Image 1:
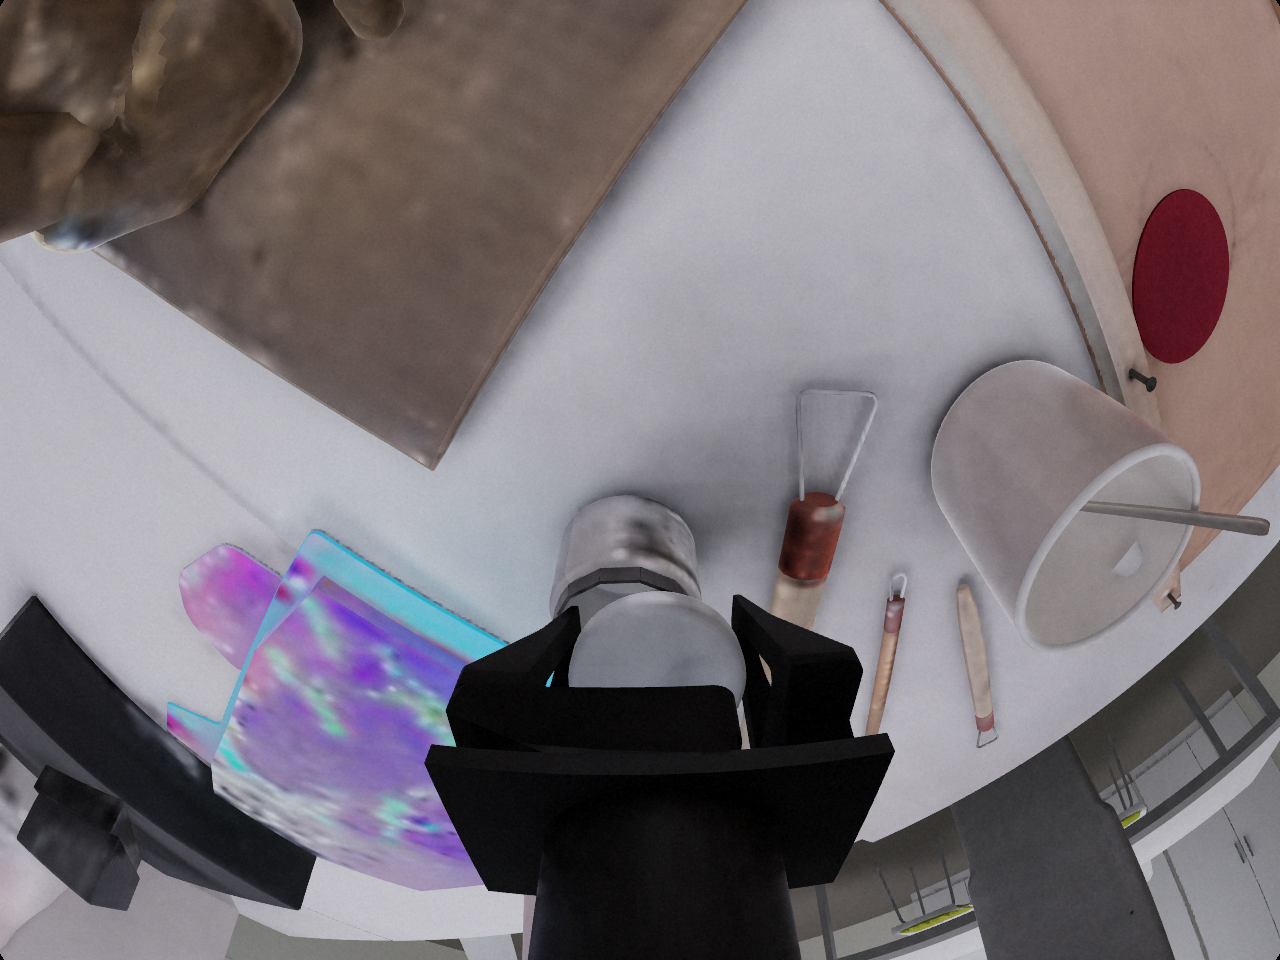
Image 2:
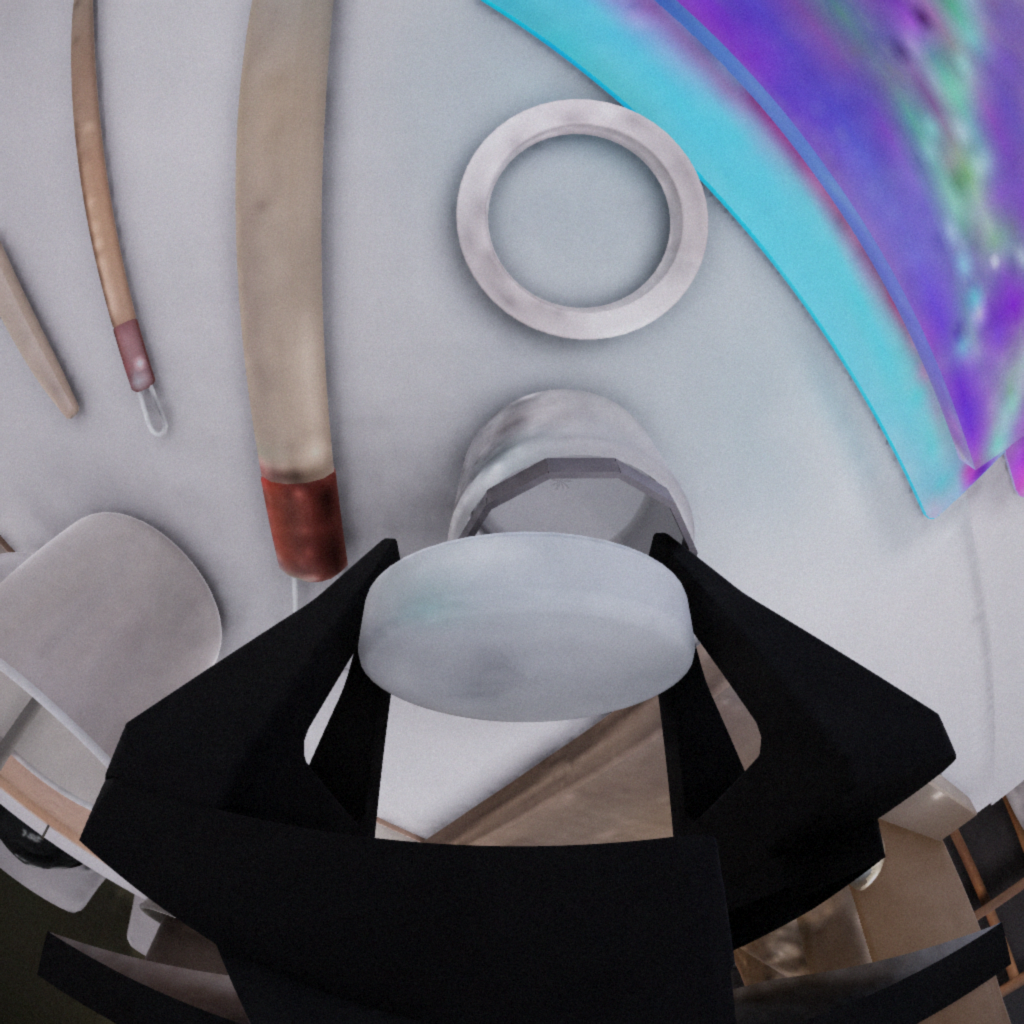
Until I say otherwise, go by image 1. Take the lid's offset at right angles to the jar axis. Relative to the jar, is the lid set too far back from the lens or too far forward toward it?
Too far back from the lens, 1 mm.
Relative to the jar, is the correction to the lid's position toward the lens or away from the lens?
Toward the lens
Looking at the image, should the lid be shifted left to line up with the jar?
Yes
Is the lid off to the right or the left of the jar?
It's off to the right.
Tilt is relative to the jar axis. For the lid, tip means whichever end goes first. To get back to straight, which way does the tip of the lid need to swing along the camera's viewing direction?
Toward the camera
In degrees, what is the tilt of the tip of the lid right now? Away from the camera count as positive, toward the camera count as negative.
+21.7°
